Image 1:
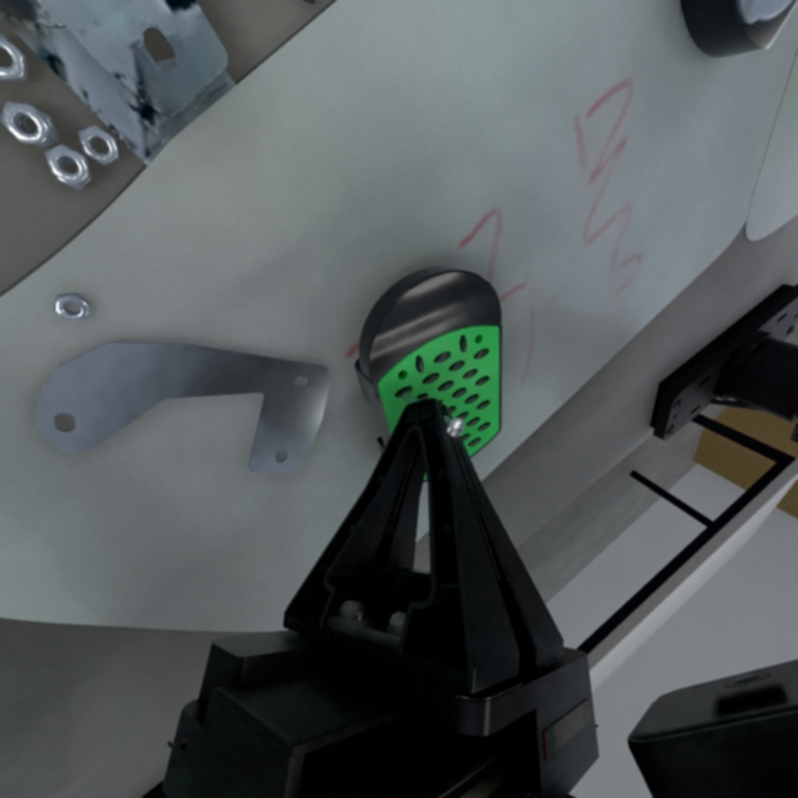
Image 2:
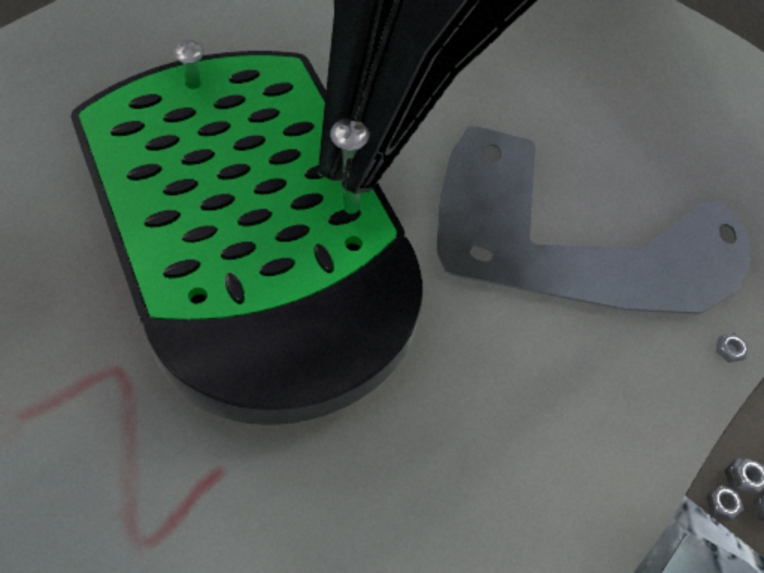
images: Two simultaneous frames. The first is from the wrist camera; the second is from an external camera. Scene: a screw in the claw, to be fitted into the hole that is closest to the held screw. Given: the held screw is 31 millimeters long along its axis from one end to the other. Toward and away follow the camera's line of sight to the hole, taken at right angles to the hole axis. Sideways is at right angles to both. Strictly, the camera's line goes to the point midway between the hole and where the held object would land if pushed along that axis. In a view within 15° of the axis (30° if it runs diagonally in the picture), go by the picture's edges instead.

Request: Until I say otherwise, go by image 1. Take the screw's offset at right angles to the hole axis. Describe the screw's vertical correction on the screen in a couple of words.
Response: Move it up
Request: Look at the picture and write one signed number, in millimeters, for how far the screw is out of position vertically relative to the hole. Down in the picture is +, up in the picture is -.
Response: +5.4 mm
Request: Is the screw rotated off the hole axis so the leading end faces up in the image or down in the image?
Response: down
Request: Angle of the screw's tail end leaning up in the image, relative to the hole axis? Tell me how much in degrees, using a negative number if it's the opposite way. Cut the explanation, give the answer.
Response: 7
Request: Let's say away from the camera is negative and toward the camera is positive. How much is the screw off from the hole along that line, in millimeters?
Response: -5.2 mm
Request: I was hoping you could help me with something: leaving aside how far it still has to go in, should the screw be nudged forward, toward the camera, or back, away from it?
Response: forward
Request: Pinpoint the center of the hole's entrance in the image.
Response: (402, 375)
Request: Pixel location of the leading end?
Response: (406, 396)
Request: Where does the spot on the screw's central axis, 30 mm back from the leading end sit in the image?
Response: (456, 428)
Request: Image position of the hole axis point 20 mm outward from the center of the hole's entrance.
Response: (429, 398)
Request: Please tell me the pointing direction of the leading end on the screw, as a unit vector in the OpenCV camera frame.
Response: [-0.55, -0.37, 0.74]
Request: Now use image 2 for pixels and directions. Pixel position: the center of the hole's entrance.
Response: (353, 243)
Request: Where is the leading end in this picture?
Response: (351, 206)
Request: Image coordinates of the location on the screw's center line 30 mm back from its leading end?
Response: (350, 132)
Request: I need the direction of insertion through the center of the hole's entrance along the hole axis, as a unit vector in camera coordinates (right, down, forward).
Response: [-0.09, 0.51, 0.86]
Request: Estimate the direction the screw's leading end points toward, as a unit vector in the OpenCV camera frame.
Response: [-0.03, 0.41, 0.91]
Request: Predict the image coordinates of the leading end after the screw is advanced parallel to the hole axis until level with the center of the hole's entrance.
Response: (350, 217)
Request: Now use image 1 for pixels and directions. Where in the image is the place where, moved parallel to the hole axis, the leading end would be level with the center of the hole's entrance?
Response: (400, 391)
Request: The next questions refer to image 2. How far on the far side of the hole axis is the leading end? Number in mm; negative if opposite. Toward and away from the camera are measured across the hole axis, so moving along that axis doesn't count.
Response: 7.4
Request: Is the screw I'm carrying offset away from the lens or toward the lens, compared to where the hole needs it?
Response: It's offset away from the lens.
